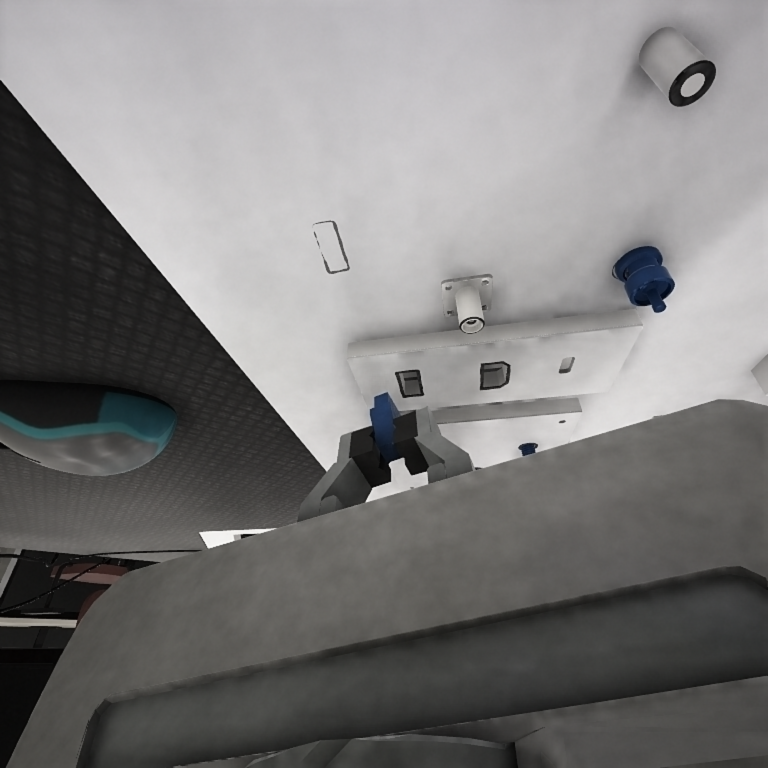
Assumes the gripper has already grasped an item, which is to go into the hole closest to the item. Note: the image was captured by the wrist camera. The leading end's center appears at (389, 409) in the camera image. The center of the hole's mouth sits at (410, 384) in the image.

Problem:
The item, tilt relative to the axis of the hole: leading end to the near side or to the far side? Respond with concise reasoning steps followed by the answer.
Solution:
If it were straight, the item would be seen about 61° from end-on
It's seen about 40° from end-on
Its tail end leans 61 - 40 = 21° to the near side, so its leading end points to the far side
Answer: Far side
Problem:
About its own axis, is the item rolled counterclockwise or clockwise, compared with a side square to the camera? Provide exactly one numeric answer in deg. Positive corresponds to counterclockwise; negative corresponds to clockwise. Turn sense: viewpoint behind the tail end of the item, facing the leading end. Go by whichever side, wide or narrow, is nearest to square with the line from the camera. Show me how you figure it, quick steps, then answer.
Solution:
Across its leading end, its midline runs from (383, 411) to (396, 406)
Square to the camera, that would run from (382, 409) to (396, 408)
So it's rolled about 22° counterclockwise
Answer: 22
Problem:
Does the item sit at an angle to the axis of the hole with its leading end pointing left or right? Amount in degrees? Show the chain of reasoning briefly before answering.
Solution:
Leading end at (389, 409)
20 mm back along its center line: (391, 441)
If it were straight, that would be at (390, 452)
The difference has a component of 2.1 px right
At about 2.51 px/mm, that's 2.1 / 2.51 = 0.8 mm
Its tail end leans asin(0.8 / 20) = 2° that way, so its leading end points left
Answer: Left, 2°
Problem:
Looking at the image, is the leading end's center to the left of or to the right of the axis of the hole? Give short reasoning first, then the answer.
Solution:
Leading end at (389, 409), hole at (410, 384)
Gap along the axis ≈ 12.2 mm
Pushed straight in, it lands at (389, 385)
Its miss has a component of 21.2 px left
Scale that way ≈ 2.24 px/mm
Offset = 21.2 / 2.24 = 9.5 mm
Answer: Left
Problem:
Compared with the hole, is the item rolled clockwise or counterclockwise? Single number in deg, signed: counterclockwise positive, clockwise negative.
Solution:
14
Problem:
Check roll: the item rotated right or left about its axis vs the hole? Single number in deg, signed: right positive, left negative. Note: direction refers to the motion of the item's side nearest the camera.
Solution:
-14
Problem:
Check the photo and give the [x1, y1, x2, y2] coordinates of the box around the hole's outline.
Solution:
[398, 371, 420, 396]
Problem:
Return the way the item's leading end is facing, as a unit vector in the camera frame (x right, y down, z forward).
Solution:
[-0.03, -0.60, 0.80]
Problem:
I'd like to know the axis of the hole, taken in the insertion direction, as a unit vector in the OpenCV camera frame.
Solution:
[-0.01, -0.84, 0.54]
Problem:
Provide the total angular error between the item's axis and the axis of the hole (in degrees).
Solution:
21°
